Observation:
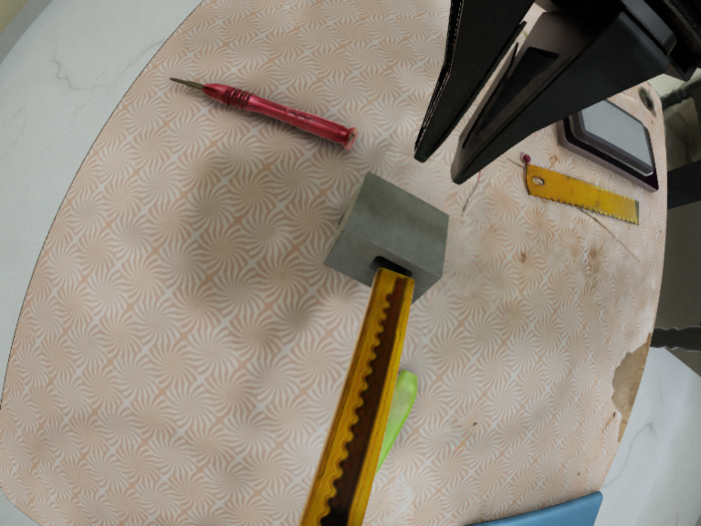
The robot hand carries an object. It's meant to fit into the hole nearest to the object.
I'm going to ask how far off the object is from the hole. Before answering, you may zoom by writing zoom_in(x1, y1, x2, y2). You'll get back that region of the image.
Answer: zoom_in(320, 240, 490, 410)
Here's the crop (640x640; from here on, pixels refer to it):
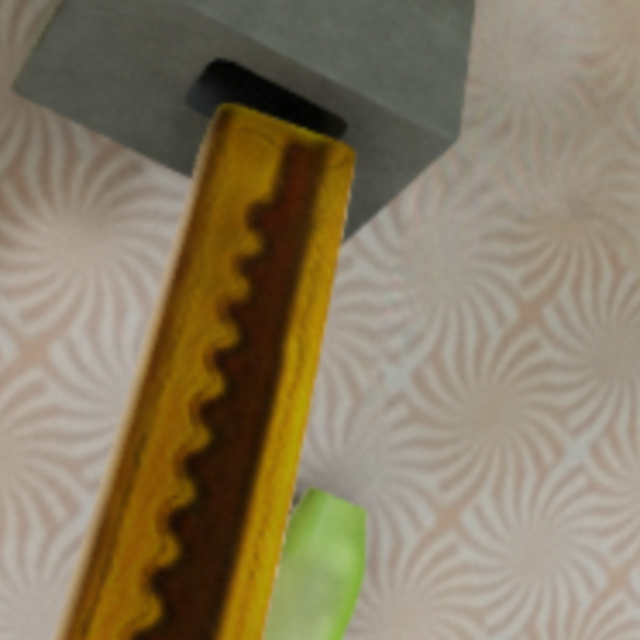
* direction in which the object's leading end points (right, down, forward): [0.25, -0.66, 0.71]
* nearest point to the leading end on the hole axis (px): [262, 125]
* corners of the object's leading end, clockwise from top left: [223, 91], [362, 142], [333, 193], [199, 145]

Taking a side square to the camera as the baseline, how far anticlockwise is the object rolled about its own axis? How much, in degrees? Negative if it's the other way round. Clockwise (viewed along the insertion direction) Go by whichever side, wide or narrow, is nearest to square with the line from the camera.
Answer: -10
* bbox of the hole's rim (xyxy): [178, 53, 354, 168]
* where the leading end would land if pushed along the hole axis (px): [282, 132]

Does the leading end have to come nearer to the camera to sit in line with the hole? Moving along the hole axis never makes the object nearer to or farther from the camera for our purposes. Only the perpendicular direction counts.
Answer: yes

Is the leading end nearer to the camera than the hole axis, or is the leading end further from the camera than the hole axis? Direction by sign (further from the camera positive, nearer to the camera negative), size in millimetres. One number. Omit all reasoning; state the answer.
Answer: 2
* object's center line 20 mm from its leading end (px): [241, 308]

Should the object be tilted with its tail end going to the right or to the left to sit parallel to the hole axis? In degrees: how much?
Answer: 1° left

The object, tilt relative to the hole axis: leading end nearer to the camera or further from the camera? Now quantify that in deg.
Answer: 5° further

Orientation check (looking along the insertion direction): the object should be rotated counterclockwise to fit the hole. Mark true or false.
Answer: False

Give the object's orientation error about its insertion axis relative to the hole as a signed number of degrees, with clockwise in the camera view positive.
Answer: -10°
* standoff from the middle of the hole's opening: 1 mm
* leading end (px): [279, 144]
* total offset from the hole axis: 3 mm
